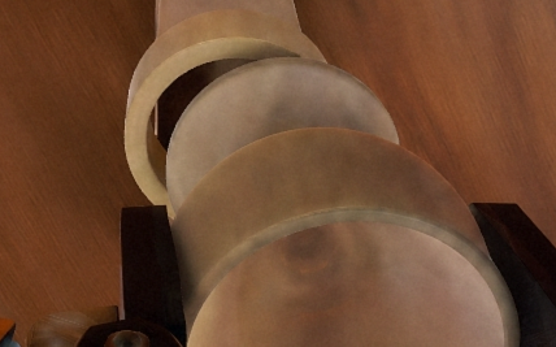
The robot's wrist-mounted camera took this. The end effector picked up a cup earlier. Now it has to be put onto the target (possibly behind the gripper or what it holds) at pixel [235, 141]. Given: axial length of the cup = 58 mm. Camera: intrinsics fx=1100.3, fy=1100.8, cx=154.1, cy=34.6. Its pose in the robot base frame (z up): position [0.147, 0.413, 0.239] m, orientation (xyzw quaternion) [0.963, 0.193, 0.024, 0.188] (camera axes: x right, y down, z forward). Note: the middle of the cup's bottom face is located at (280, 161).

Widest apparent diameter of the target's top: 224 px
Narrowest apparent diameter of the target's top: 198 px
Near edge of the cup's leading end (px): (267, 55)
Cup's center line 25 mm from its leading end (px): (304, 234)
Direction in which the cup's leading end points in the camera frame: [-0.04, -0.35, 0.93]
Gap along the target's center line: 3 mm
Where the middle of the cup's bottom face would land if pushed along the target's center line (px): (279, 152)
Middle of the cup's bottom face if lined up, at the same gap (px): (236, 150)
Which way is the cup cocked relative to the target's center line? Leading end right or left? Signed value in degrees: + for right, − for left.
-4.1
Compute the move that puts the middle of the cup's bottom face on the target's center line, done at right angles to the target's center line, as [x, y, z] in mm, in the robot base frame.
[-8.3, -1.0, 0.0]
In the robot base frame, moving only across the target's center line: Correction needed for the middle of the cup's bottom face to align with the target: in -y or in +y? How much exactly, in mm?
1 mm -y
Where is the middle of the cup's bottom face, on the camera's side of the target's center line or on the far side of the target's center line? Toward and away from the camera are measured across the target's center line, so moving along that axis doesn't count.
Far side
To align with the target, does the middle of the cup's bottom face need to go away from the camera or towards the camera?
Towards
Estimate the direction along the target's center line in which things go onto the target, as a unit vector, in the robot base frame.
[0.00, 0.00, -1.00]
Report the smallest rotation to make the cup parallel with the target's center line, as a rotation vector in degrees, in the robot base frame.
[3, -3, 0]
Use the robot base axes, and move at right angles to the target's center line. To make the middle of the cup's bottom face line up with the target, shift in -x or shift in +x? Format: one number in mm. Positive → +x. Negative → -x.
-8
